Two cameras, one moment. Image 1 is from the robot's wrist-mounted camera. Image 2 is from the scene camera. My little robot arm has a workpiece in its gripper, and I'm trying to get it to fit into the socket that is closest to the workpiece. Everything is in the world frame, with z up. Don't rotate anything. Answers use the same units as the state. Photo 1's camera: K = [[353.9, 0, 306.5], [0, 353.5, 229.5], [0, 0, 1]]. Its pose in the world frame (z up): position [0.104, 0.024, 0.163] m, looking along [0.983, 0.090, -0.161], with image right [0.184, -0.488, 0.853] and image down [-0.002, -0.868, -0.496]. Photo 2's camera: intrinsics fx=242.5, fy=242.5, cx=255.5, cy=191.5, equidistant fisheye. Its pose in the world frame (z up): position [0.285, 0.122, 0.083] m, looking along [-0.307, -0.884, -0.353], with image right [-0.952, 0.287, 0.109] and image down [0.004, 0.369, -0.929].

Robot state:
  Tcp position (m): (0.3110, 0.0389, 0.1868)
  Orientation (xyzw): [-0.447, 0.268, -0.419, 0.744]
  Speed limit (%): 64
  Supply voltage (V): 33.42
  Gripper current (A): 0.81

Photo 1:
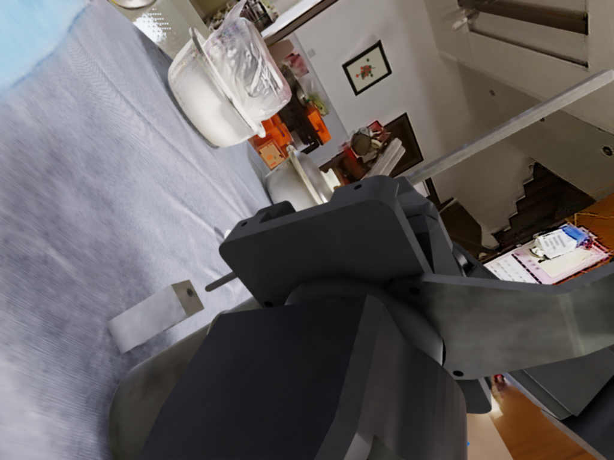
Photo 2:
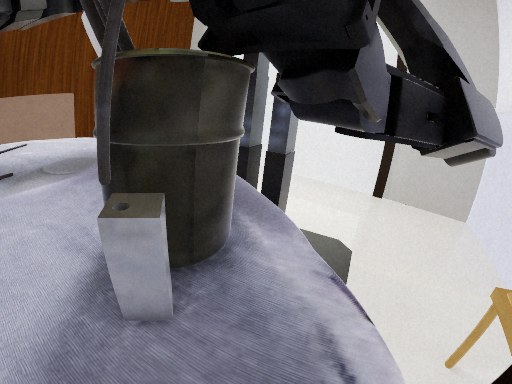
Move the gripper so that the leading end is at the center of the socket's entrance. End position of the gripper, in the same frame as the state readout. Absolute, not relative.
(0.3051, 0.0416, 0.1795)
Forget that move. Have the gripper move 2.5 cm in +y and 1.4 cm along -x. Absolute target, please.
(0.2970, 0.0639, 0.1868)
